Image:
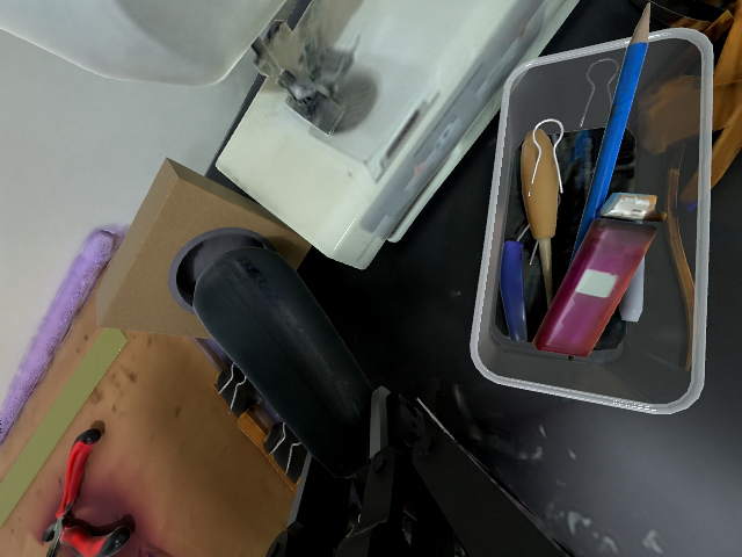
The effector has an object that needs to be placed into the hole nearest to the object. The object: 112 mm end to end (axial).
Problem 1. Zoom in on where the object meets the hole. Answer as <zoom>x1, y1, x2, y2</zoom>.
<zoom>50, 157, 450, 557</zoom>
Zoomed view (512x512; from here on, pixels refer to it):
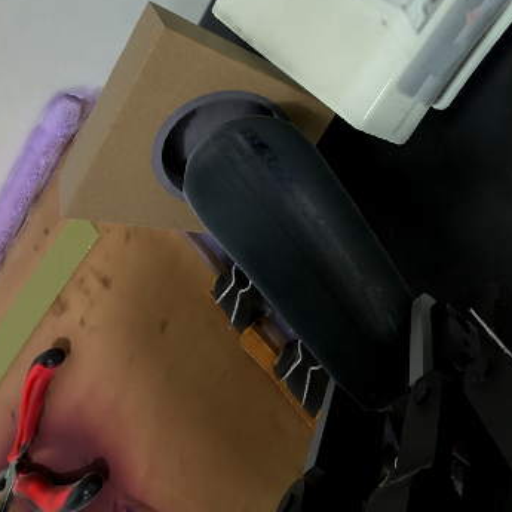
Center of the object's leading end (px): (235, 149)
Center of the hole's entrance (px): (229, 152)
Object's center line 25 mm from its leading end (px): (267, 192)
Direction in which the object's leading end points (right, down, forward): [-0.65, -0.70, 0.29]
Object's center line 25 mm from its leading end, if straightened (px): (255, 182)
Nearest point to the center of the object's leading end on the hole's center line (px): (237, 165)
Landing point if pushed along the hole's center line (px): (227, 136)
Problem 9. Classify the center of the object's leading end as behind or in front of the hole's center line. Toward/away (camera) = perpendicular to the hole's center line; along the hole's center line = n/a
In front
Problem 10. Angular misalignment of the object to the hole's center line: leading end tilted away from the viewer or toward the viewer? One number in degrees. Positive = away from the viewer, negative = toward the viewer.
-22
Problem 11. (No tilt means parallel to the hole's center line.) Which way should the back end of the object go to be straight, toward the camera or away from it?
Toward the camera, by 22°.
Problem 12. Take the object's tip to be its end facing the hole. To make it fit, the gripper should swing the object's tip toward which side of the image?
Right
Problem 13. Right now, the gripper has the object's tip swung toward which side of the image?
Left
